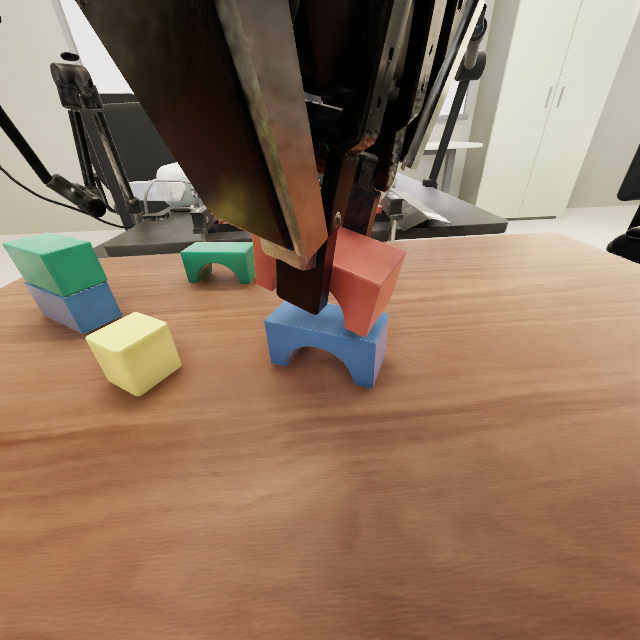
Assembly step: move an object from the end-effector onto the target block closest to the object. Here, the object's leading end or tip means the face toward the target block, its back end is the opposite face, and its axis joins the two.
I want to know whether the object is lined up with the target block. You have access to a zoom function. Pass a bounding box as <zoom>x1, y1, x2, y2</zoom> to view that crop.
<zoom>230, 200, 480, 450</zoom>
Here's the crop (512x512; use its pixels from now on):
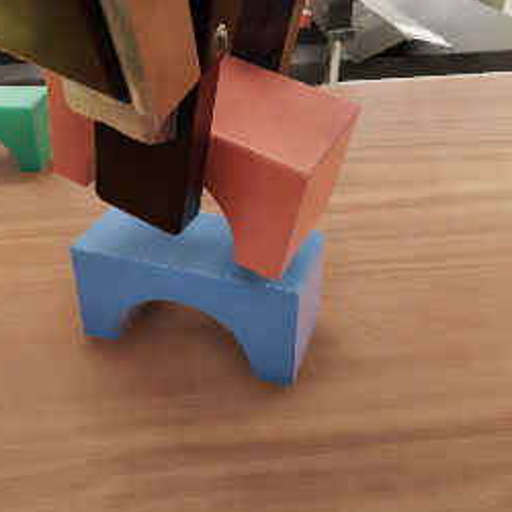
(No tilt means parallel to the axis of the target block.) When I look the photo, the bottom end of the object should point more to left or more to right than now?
right
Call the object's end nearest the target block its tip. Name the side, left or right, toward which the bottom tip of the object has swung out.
left
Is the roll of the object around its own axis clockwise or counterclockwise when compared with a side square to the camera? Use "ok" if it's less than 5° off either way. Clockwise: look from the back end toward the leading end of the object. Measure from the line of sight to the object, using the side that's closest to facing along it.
Clockwise
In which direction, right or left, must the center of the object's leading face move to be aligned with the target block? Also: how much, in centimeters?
0.1 cm right
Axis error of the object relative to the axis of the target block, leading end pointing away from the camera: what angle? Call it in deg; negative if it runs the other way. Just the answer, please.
14
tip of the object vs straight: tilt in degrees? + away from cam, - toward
+14°
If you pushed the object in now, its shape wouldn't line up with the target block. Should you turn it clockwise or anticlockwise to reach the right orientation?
Turn it anticlockwise.
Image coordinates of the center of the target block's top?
[197, 238]
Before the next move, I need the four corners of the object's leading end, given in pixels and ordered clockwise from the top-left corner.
[51, 173], [122, 118], [327, 209], [275, 284]
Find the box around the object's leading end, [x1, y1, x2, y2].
[51, 118, 327, 284]
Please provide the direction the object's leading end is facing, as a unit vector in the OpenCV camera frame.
[-0.09, 0.70, 0.71]
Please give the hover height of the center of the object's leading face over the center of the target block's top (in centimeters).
1.5
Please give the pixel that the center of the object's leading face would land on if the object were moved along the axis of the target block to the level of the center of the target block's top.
[191, 244]
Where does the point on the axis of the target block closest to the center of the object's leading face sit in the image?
[195, 185]
